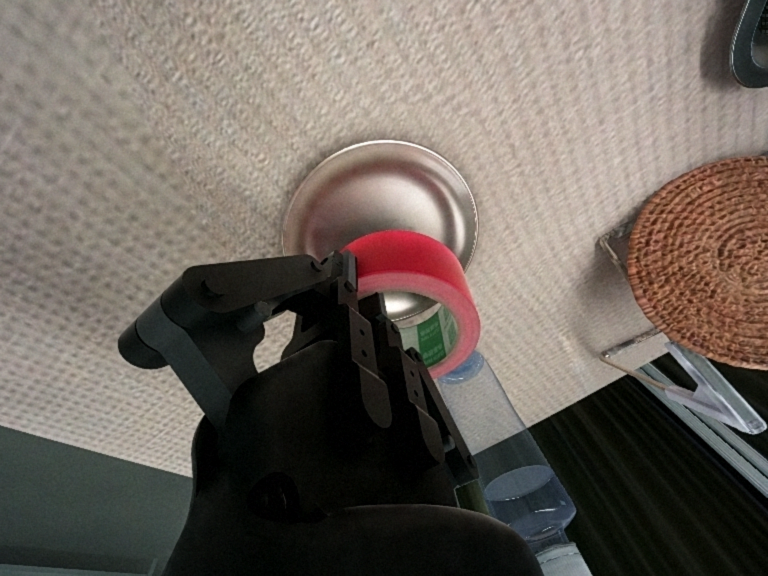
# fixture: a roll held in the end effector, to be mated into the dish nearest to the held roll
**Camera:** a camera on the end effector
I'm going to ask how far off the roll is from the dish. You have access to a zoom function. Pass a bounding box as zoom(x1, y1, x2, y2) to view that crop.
zoom(170, 70, 580, 480)
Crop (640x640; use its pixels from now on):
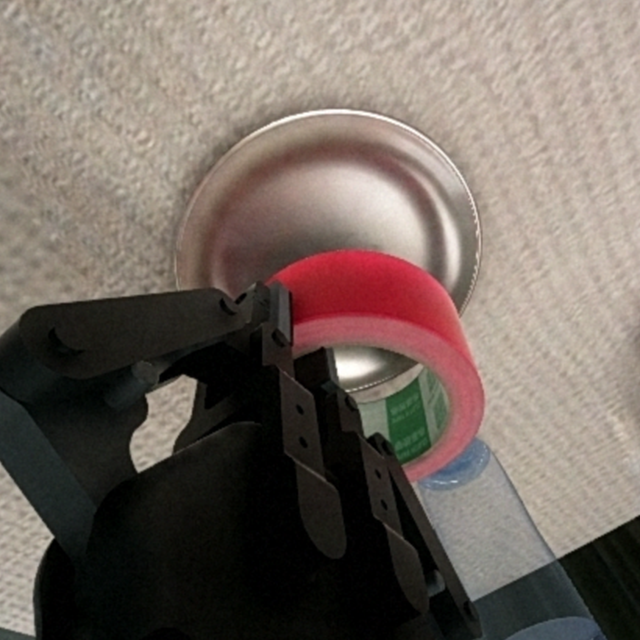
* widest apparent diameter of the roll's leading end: 218 px
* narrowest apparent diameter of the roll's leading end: 170 px
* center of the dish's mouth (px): [335, 279]
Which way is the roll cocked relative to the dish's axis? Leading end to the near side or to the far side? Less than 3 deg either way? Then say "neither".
neither
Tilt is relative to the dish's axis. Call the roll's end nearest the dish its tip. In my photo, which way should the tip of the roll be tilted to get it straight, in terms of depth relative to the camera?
Away from the camera
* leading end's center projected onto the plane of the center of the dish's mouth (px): [345, 332]
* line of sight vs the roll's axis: 40 deg
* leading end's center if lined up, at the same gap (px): [340, 293]
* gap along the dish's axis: 13.7 mm
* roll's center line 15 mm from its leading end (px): [351, 370]
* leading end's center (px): [351, 348]
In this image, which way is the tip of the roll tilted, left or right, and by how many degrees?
Right, 11 degrees
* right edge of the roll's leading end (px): [461, 323]
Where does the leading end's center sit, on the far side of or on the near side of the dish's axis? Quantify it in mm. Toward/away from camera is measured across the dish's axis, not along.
far side, 29.4 mm
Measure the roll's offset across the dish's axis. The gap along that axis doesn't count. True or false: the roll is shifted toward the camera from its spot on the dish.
False
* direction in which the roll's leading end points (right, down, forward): [0.01, -0.63, 0.78]
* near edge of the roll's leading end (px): [316, 254]
